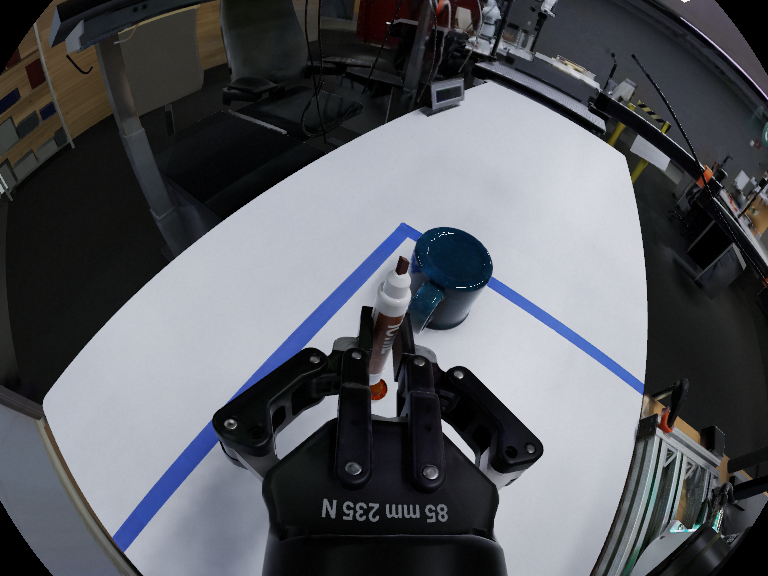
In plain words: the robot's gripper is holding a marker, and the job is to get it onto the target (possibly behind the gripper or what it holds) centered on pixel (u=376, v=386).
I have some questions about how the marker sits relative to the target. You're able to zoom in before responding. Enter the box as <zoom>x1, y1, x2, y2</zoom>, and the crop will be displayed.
<zoom>310, 320, 410, 420</zoom>
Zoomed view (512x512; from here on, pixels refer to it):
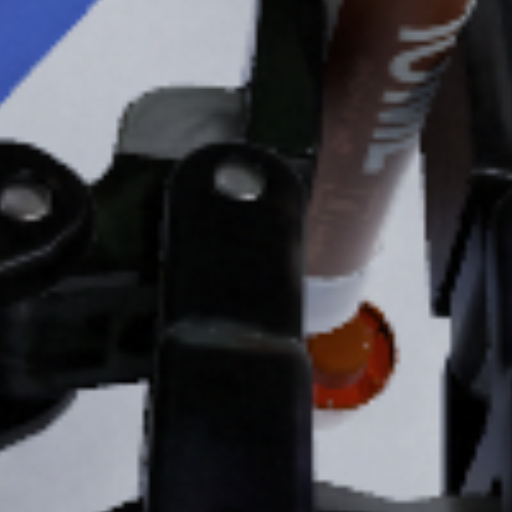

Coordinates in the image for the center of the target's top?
(338,340)

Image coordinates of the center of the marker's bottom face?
(303,279)

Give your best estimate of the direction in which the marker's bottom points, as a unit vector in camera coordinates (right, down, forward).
[-0.18, 0.68, 0.71]

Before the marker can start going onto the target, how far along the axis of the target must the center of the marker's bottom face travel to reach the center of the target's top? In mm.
Hard to tell at this size: probably 0 to 13 mm. A closer look would settle it.

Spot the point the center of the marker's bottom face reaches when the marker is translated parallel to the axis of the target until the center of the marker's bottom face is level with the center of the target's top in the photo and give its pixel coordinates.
(300,288)

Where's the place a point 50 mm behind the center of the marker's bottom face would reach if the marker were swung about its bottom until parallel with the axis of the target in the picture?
(340,147)

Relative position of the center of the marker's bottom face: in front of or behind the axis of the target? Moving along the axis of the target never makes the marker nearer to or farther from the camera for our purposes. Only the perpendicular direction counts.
Behind

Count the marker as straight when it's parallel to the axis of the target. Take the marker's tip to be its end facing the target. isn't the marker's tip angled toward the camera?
yes

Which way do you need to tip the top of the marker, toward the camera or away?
toward
